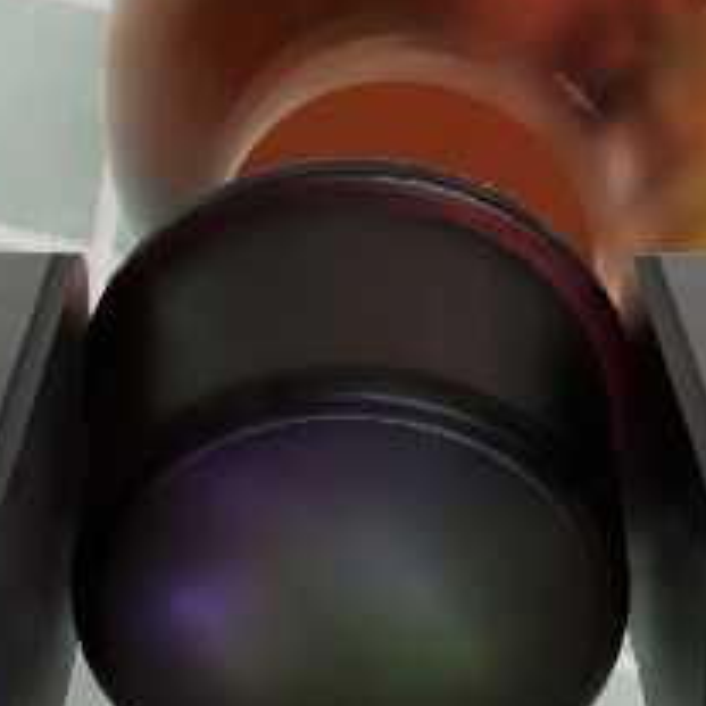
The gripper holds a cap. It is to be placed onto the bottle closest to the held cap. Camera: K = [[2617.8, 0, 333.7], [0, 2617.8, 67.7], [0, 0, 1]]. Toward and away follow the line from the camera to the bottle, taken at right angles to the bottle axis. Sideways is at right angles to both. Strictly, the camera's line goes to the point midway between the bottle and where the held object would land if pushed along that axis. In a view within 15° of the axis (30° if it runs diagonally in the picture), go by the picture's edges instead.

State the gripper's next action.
Tilt the cap's rear end 11.7° left and 7.8° to the near side, pivoting on its leading end. Then guide it straight on.

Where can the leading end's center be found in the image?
x=355, y=394

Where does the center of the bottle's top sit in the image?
x=403, y=264

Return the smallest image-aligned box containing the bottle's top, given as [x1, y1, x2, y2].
[214, 80, 594, 440]

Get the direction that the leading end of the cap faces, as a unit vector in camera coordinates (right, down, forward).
[0.03, -0.47, 0.88]

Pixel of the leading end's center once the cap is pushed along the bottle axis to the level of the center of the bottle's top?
x=408, y=266

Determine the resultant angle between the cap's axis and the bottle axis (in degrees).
14.0
